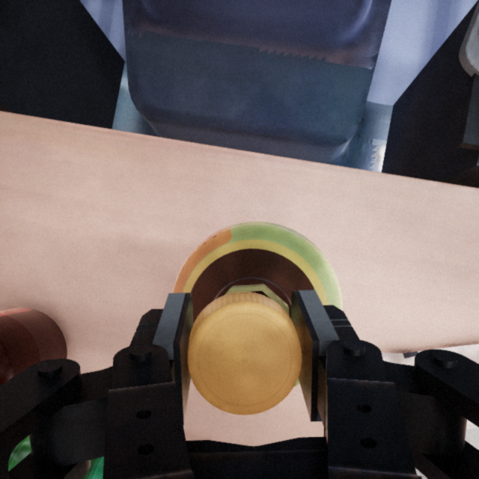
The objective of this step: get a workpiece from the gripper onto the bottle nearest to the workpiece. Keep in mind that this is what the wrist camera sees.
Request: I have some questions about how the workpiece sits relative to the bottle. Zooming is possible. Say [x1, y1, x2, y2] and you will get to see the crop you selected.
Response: [140, 240, 340, 440]
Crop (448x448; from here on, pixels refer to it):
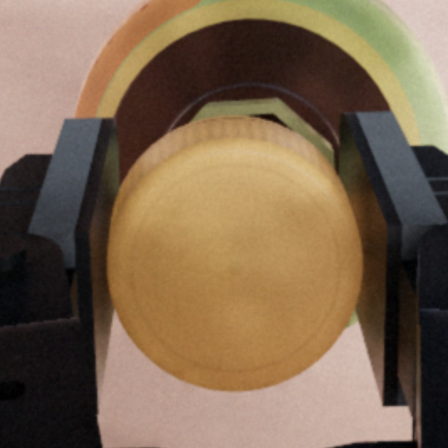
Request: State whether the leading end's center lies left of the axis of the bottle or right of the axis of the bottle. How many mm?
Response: left, 1.7 mm
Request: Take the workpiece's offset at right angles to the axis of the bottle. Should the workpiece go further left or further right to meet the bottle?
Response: right
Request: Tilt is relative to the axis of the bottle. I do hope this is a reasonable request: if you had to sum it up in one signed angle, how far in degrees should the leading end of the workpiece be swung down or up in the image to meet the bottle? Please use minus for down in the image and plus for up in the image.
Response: -4°
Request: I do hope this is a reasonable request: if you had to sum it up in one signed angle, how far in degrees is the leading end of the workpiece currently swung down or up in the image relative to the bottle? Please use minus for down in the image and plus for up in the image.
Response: +4°
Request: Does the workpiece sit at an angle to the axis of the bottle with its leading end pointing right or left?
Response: left
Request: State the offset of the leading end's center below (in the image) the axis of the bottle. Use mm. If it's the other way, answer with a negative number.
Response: +4.4
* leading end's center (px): (231, 234)
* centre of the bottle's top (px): (246, 195)
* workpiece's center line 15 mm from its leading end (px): (235, 264)
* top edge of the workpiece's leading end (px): (232, 113)
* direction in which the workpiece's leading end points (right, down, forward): [-0.02, -0.04, 1.00]
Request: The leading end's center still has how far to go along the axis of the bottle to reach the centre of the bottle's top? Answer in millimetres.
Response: Hard to tell when looking along the axis: about 0 to 9 mm. A side view would settle it.
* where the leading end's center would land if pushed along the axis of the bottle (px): (233, 228)
